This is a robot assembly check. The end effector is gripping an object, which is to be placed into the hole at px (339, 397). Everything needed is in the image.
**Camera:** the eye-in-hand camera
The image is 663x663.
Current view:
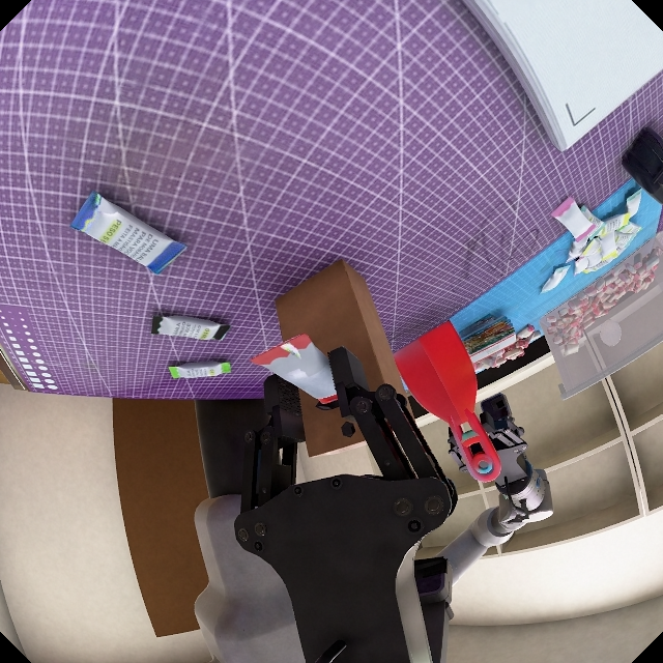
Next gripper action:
Tilt the object's tail end 13.5 deg toward the bottom of the picture, pivoting on its leading end. Shift the object 1.4 mm toward the bottom of the picture and 7.5 mm to the far side. Then guide it straight in.
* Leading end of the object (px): (344, 396)
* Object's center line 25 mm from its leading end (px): (322, 380)
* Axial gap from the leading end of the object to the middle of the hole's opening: 7.5 mm
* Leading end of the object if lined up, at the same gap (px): (332, 397)
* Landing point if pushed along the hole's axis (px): (351, 397)
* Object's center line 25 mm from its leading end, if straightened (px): (319, 392)
